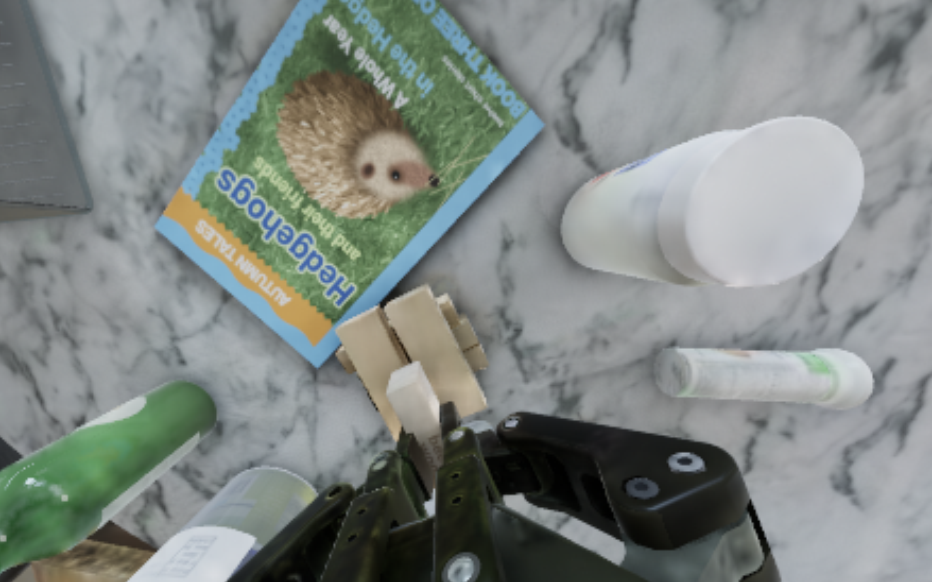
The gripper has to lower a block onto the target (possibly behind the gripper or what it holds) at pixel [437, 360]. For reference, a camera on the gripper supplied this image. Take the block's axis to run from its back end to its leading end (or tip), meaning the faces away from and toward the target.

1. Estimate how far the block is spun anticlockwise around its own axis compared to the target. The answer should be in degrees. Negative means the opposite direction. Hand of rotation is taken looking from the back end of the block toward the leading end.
-3
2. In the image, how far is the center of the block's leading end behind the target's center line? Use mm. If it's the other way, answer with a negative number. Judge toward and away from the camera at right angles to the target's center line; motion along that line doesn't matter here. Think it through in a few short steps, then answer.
Leading end at (435, 429), target at (437, 360)
Gap along the axis ≈ 16.6 mm
Pushed straight on, it lands at (435, 412)
Its miss has a component of 52.2 px away from the viewer
Scale that way ≈ 1.67 px/mm
Offset = 52.2 / 1.67 = 31.3 mm
So: 31.3
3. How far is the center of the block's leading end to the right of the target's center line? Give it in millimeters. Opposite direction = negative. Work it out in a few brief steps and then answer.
Leading end at (435, 429), target at (437, 360)
Gap along the axis ≈ 16.6 mm
Pushed straight on, it lands at (435, 412)
Its miss has a component of 0.7 px to the left
Scale that way ≈ 1.83 px/mm
Offset = 0.7 / 1.83 = 0.4 mm
So: -0.4
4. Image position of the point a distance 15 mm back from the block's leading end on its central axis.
(436, 445)
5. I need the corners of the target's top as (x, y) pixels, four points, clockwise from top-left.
(381, 308), (426, 286), (488, 408), (446, 425)
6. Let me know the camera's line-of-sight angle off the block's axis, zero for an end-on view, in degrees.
30
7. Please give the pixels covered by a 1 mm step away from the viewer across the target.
1.7
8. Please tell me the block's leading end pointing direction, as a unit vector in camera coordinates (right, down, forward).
[0.05, -0.21, 0.98]
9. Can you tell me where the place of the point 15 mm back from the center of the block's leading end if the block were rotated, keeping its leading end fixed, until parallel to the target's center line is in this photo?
(435, 447)
